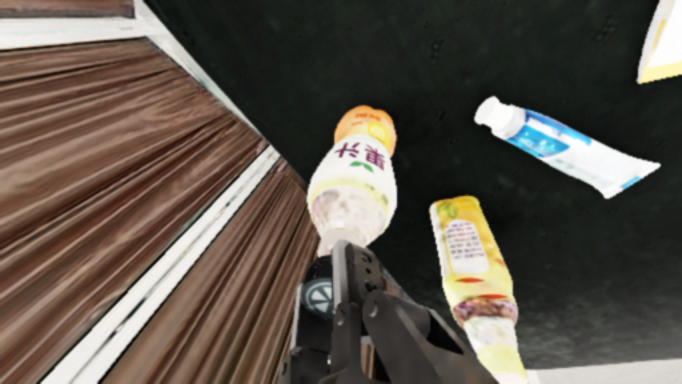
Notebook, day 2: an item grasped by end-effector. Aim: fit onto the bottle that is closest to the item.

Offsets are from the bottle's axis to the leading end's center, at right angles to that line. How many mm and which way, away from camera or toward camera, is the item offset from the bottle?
2 mm away from the camera.

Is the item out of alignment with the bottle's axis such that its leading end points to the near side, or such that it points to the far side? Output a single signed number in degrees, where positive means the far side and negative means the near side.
8

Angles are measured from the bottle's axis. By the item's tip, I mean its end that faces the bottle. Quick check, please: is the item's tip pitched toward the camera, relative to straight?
No
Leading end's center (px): [335, 276]
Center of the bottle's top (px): [338, 259]
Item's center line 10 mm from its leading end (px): [332, 291]
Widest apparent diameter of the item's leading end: 57 px
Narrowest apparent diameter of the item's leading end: 41 px
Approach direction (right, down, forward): [0.17, -0.57, 0.80]
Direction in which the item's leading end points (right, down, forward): [0.14, -0.45, 0.88]
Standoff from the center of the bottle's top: 11 mm
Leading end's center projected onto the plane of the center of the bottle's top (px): [338, 261]
